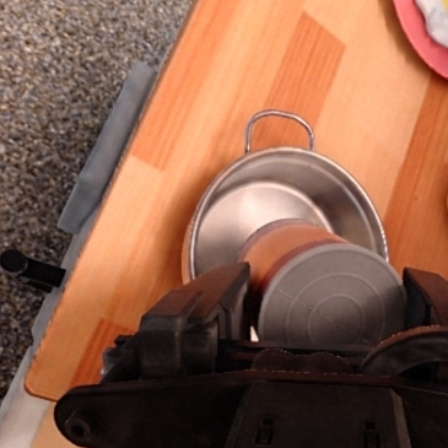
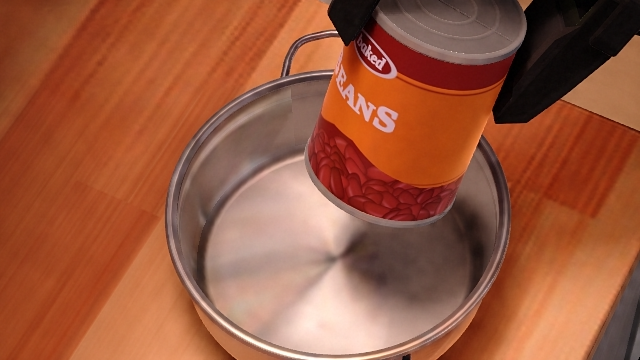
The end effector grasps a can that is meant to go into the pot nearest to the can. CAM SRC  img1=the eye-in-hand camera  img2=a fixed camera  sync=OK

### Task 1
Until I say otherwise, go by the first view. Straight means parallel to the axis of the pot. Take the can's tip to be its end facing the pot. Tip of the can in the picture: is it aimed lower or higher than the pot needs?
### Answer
higher

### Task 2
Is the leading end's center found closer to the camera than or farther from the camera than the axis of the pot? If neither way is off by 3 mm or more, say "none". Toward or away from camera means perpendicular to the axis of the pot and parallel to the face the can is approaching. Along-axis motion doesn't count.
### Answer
Closer

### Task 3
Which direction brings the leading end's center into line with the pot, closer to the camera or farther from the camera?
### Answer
Farther

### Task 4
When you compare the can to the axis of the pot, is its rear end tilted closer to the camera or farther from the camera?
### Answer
Closer

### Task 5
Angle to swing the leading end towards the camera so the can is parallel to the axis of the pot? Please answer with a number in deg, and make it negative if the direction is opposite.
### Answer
18

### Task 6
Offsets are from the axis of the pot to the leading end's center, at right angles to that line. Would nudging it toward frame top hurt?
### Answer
No
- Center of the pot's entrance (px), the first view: x=302, y=261
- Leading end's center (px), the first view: x=289, y=273
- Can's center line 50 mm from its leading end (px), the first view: x=325, y=311
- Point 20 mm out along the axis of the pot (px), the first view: x=327, y=256
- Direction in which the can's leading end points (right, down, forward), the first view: [-0.26, -0.28, 0.92]
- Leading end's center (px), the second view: x=379, y=173
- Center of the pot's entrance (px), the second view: x=337, y=209
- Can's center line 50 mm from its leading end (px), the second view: x=433, y=36
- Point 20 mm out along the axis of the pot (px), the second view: x=336, y=170
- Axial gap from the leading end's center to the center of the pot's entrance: 10 mm
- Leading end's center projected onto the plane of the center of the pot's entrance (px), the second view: x=379, y=193
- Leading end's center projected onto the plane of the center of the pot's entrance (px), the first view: x=278, y=275
